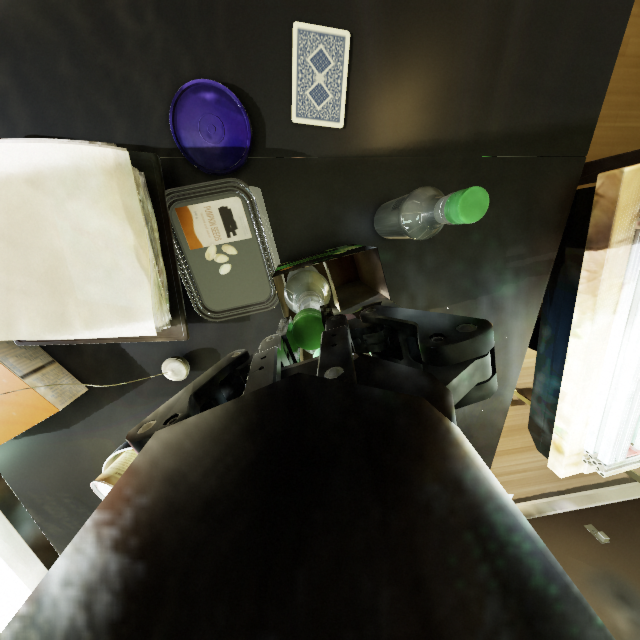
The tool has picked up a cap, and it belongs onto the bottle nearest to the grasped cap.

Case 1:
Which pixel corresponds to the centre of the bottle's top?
[312, 312]

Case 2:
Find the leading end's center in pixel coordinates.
[310, 324]

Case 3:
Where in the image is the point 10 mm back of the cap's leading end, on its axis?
[310, 329]

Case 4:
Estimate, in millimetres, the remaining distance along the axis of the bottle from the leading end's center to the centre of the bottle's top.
Hard to tell at this size: probably 16 to 36 mm. A closer look would settle it.

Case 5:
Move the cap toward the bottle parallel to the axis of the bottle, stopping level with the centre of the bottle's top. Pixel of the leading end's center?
[308, 315]

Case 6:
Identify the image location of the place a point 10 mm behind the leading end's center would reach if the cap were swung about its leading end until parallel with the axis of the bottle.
[311, 329]
